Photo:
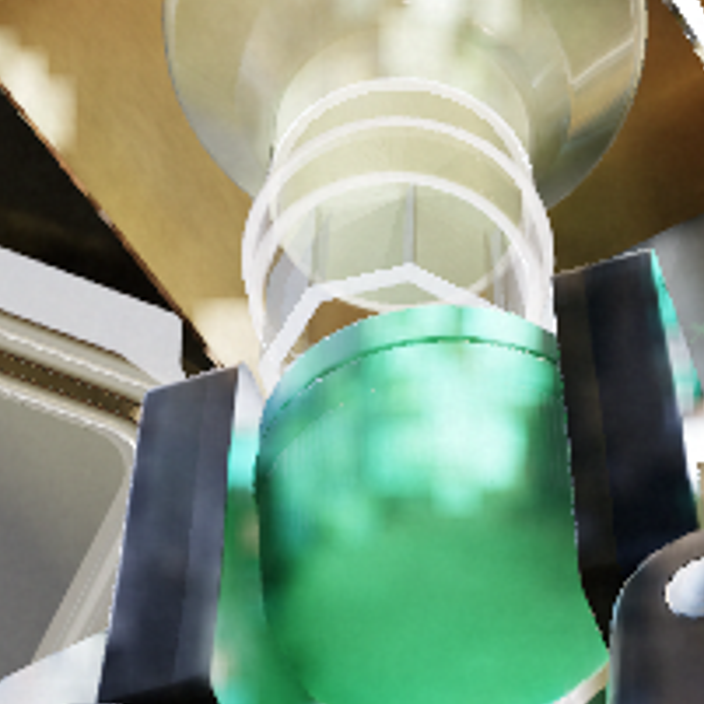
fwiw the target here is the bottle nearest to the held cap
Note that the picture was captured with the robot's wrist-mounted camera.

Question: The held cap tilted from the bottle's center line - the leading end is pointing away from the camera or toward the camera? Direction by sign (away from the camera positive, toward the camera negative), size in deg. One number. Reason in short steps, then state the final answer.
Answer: Leading end at (434, 433)
10 mm back along its center line: (445, 536)
If it were straight, that would be at (433, 513)
The difference has a component of 25.1 px away from the camera
At about 12.03 px/mm, that's 25.1 / 12.03 = 2.1 mm
Its rear end leans asin(2.1 / 10) = 12° that way, so its leading end points toward the camera
Final answer: -12

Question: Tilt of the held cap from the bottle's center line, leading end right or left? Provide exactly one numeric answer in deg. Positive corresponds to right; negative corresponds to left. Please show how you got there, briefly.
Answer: Leading end at (434, 433)
10 mm back along its center line: (445, 536)
If it were straight, that would be at (433, 513)
The difference has a component of 12.7 px right
At about 14.69 px/mm, that's 12.7 / 14.69 = 0.9 mm
Its rear end leans asin(0.9 / 10) = 5° that way, so its leading end points left
Final answer: -5

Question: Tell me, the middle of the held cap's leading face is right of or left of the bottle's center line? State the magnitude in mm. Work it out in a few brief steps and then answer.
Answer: Leading end at (434, 433), bottle at (394, 382)
Gap along the axis ≈ 13.5 mm
Pushed straight on, it lands at (435, 336)
Its miss has a component of 39.7 px right
Scale that way ≈ 13.12 px/mm
Offset = 39.7 / 13.12 = 3.0 mm
Final answer: 3.0 mm right

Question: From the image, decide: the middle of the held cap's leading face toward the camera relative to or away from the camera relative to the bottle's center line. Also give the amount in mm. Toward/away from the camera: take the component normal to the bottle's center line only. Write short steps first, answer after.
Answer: Leading end at (434, 433), bottle at (394, 382)
Gap along the axis ≈ 13.5 mm
Pushed straight on, it lands at (435, 336)
Its miss has a component of 46.8 px toward the camera
Scale that way ≈ 11.17 px/mm
Offset = 46.8 / 11.17 = 4.2 mm
Final answer: 4.2 mm toward
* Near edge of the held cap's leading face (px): (441, 302)
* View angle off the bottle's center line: 32°
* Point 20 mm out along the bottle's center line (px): (388, 533)
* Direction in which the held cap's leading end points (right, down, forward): [-0.12, -0.67, 0.73]
